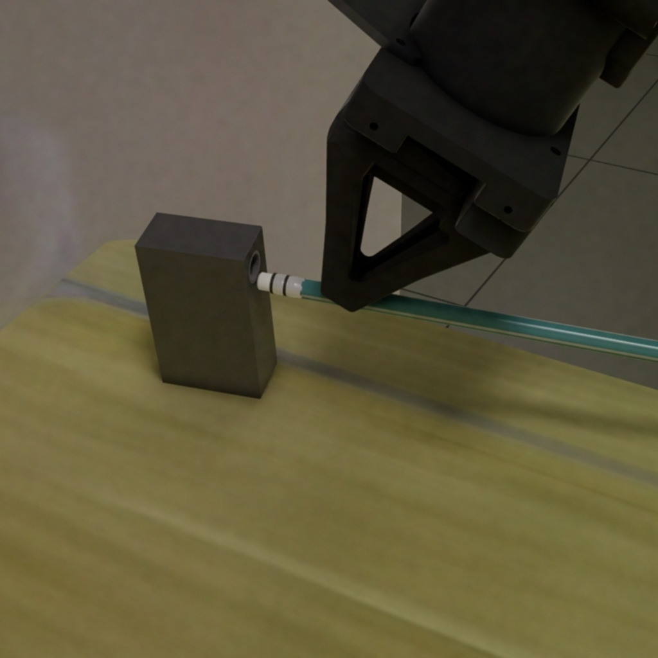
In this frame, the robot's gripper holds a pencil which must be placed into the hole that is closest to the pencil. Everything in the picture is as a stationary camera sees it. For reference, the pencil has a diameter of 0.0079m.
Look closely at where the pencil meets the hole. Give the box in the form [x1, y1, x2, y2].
[210, 210, 330, 330]
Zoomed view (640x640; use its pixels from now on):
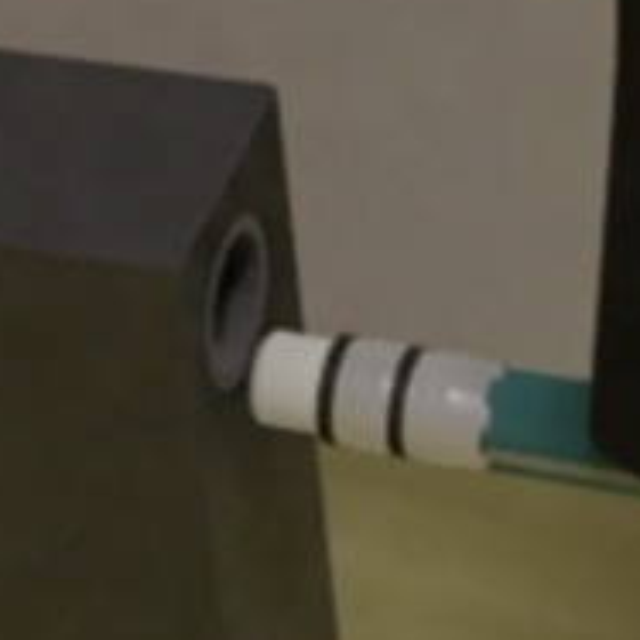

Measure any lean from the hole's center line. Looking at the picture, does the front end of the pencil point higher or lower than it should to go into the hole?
higher

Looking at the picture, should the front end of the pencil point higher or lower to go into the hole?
lower

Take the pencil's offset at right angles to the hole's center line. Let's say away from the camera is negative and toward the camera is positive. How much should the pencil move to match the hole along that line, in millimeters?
-1.3 mm

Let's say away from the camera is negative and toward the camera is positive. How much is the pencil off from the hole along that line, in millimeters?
+1.3 mm

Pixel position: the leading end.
(262, 375)

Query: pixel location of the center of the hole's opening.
(236, 302)

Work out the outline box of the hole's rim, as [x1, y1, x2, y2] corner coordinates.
[212, 230, 260, 374]

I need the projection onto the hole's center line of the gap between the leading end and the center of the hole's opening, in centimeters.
0.30

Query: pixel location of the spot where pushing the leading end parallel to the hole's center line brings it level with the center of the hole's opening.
(221, 369)

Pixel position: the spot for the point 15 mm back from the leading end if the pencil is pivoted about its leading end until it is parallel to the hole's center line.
(466, 404)
